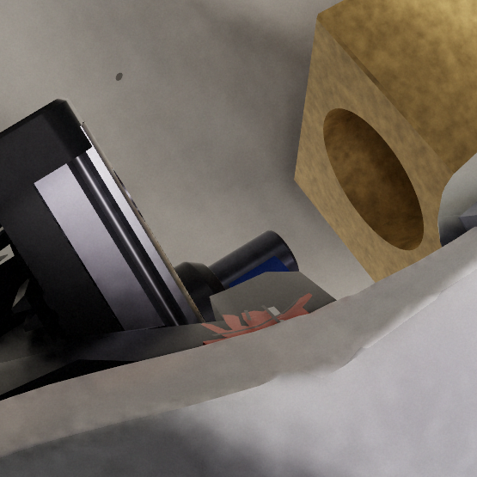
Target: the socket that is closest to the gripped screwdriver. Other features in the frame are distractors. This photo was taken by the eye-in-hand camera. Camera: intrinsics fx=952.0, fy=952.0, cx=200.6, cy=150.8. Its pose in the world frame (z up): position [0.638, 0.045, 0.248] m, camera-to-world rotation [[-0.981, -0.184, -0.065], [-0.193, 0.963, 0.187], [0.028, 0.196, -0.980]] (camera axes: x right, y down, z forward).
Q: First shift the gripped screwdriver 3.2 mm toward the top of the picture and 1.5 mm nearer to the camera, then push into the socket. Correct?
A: Yes. It's already straight, so go ahead.
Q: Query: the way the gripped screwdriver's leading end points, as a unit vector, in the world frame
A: [-0.75, -0.57, -0.34]
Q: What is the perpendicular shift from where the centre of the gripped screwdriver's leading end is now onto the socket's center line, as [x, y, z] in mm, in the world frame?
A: [2.0, -2.9, 0.4]
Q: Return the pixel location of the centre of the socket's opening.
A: (371, 180)
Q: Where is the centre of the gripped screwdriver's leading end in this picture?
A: (283, 252)
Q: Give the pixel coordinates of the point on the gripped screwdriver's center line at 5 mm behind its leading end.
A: (261, 266)
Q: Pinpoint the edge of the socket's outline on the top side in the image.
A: (328, 111)
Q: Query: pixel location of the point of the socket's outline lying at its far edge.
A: (346, 195)
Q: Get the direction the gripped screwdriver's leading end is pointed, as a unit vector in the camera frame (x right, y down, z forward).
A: [0.84, -0.48, 0.27]
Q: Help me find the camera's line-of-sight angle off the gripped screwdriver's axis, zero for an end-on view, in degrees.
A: 73.1°
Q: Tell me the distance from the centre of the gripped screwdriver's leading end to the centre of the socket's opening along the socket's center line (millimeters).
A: 21.8 mm
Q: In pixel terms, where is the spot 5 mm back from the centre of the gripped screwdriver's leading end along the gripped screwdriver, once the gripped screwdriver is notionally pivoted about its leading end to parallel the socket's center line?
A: (260, 266)
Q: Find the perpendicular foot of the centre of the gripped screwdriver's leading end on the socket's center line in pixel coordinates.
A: (276, 236)
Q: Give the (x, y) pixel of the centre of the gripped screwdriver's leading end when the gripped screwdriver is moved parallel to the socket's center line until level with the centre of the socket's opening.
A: (377, 196)
